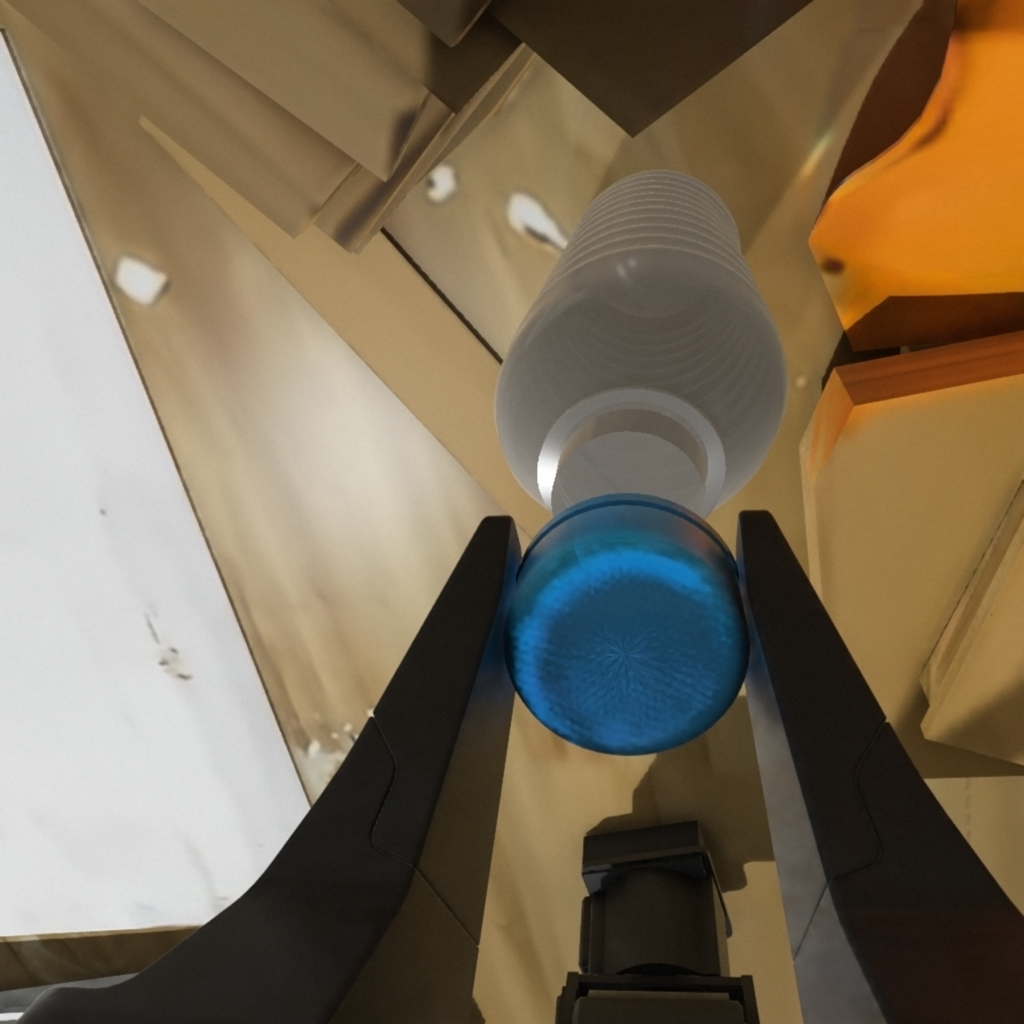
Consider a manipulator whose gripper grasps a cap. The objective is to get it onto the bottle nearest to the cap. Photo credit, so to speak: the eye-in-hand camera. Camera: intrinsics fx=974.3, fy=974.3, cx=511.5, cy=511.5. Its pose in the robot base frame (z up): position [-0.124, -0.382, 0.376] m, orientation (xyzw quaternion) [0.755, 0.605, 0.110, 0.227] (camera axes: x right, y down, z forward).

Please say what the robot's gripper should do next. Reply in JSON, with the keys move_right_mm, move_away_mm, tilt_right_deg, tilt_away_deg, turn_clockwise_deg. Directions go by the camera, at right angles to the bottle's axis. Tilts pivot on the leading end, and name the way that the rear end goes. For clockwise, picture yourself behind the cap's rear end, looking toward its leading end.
{"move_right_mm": -0.2, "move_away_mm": 1.9, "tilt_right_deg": 1, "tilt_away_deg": 9, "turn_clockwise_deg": 0}
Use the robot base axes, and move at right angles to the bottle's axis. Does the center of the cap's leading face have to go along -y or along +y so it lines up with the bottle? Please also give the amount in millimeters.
-y, 0.6 mm
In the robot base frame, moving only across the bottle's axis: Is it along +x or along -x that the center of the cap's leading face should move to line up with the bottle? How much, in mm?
+x, 1.8 mm
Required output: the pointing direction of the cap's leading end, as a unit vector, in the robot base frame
[0.16, -0.02, -0.99]
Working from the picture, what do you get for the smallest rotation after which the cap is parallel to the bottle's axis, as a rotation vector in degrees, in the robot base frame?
[1, 9, 0]
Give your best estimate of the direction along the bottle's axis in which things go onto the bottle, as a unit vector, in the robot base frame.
[0.00, 0.00, -1.00]
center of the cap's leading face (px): (627, 601)
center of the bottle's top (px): (626, 500)
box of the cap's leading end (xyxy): [514, 493, 742, 700]
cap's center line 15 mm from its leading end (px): (625, 650)
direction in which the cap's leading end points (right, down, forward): [0.12, -0.33, 0.94]
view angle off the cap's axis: 24°
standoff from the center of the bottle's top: 33.8 mm
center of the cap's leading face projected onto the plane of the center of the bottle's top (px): (628, 491)
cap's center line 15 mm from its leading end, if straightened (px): (626, 666)
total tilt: 9°
